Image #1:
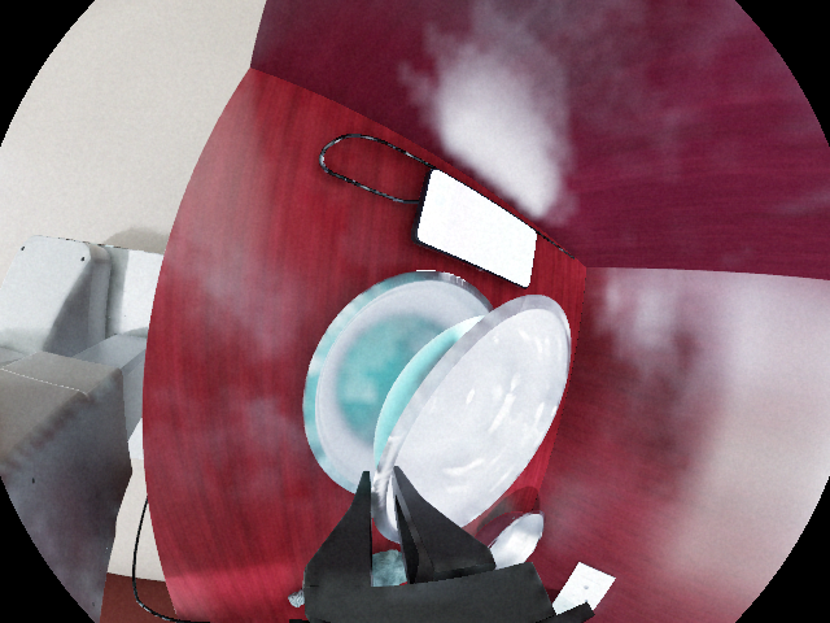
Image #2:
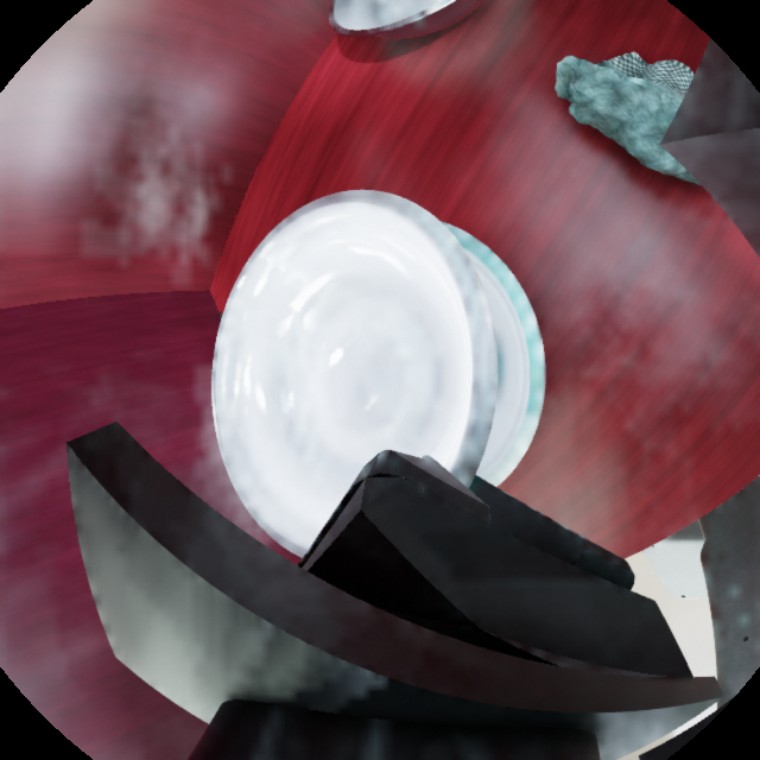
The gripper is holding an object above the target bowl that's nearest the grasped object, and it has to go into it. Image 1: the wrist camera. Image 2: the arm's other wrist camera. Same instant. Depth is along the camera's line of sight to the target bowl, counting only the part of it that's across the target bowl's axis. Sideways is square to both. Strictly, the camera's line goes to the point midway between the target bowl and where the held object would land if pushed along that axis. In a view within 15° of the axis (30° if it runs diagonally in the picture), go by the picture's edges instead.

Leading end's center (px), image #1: [446, 403]
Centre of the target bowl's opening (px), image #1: [428, 397]
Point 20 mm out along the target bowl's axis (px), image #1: [444, 405]
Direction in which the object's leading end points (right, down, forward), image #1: [-0.61, -0.27, 0.75]
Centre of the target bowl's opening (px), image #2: [385, 371]
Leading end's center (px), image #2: [361, 379]
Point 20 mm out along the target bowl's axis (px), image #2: [364, 377]
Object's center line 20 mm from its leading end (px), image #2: [337, 377]
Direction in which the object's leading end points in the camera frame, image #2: [0.58, 0.05, 0.82]
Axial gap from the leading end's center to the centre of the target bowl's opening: 21.2 mm
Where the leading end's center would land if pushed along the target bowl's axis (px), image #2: [383, 373]
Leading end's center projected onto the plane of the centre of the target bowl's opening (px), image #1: [429, 394]

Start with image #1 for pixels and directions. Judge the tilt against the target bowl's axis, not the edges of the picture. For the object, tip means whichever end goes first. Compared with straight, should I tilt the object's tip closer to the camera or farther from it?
Farther from the camera.

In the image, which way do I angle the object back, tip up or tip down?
Tip down

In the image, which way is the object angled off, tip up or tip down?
Tip up
